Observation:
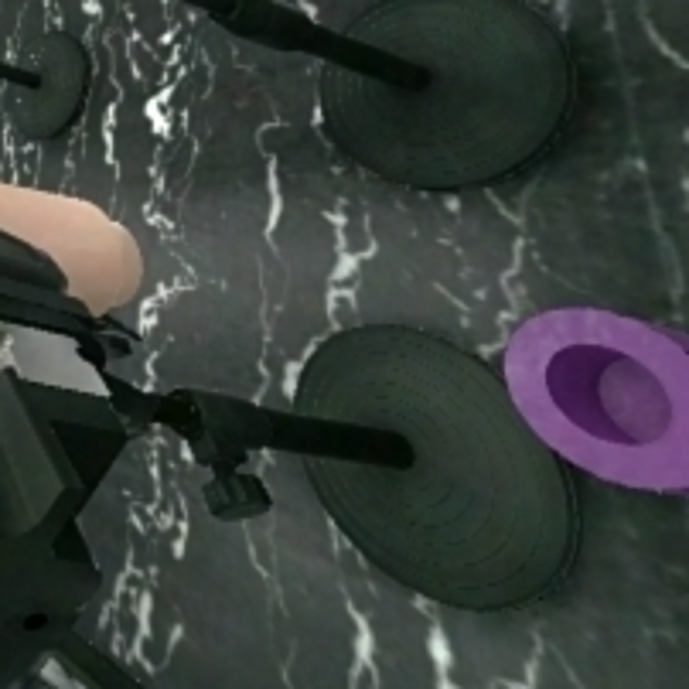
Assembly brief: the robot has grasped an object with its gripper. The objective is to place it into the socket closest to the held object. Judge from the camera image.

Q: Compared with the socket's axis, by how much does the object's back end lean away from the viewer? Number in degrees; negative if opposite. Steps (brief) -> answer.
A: If it were straight, the object would be seen about 47° from end-on
It's seen about 41° from end-on
Its back end leans 47 - 41 = 6° toward the viewer, so its leading end points away from the viewer
Answer: -6

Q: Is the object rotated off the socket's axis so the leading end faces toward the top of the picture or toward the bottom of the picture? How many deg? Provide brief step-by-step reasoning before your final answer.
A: Leading end at [109, 262]
10 mm back along its center line: [82, 259]
If it were straight, that would be at [79, 255]
The difference has a component of 2.7 px toward the bottom of the picture
At about 3.93 px/mm, that's 2.7 / 3.93 = 0.7 mm
Its back end leans asin(0.7 / 10) = 4° that way, so its leading end points toward the top of the picture
Answer: up, 4°

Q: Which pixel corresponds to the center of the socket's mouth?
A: [604, 392]

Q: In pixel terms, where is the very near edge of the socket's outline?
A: [671, 408]

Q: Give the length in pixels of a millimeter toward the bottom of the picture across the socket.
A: 3.1

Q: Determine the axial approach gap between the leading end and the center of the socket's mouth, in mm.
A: 221.8 mm

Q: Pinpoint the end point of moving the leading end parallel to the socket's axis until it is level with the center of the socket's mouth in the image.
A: [602, 378]
